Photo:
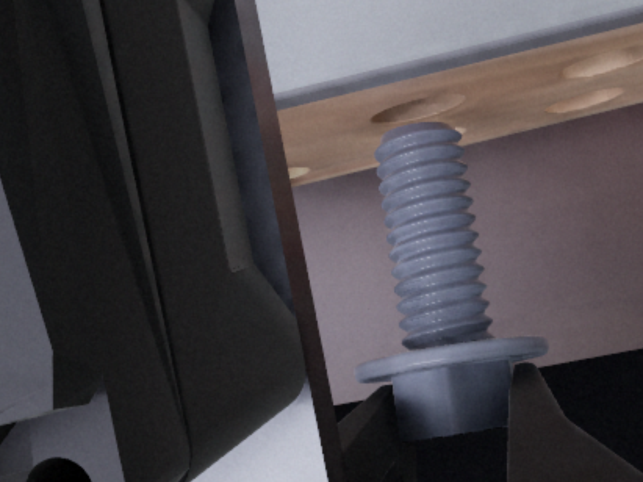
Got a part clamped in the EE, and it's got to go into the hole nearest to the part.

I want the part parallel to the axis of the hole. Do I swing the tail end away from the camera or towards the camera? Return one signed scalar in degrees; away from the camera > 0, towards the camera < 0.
7
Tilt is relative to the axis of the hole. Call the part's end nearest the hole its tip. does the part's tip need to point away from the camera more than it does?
no
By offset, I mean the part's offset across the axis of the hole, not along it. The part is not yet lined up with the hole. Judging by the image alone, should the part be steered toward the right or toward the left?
Toward the right
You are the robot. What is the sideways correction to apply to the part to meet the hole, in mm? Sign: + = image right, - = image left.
+0.8 mm
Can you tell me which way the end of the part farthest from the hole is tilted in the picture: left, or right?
Left
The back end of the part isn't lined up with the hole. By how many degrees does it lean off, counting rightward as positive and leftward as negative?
-5°
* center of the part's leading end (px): [418, 132]
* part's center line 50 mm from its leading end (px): [463, 419]
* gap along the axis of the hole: 4.9 mm
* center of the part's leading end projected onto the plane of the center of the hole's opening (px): [412, 106]
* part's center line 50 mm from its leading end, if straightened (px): [486, 412]
